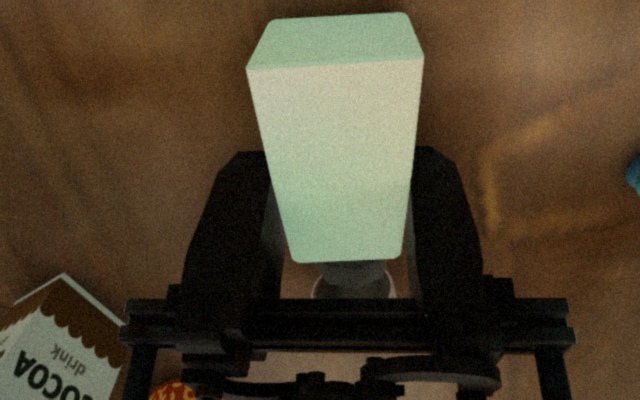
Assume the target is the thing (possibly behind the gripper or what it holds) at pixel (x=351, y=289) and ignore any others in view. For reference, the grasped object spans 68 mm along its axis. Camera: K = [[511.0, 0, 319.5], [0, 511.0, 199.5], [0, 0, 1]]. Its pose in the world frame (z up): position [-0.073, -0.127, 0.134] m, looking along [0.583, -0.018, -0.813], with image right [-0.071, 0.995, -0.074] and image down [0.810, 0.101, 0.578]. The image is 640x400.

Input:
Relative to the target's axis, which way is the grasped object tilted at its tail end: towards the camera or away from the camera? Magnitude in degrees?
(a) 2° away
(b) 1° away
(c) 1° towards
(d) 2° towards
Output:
a

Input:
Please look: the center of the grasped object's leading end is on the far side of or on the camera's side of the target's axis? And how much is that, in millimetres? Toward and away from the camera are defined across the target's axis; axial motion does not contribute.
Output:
Camera's side, 4 mm

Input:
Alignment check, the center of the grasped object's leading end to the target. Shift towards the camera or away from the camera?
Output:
Away

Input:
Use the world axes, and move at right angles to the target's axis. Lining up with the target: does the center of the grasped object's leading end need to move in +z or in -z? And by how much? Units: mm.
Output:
-z, 3 mm

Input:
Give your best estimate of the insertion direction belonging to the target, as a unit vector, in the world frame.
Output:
[0.95, 0.30, -0.06]

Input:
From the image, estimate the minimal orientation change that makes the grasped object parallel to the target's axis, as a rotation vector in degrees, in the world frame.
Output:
[-1, 4, 9]

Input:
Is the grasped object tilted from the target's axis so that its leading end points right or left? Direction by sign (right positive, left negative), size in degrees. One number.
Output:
-10

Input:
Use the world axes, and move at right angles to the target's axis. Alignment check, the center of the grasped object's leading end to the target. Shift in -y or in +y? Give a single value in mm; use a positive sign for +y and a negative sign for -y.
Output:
-3

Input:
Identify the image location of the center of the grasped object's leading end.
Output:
(351, 262)

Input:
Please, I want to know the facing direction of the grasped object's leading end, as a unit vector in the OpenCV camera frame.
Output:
[0.07, 0.82, 0.56]

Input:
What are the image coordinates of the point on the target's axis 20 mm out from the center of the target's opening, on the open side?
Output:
(338, 245)
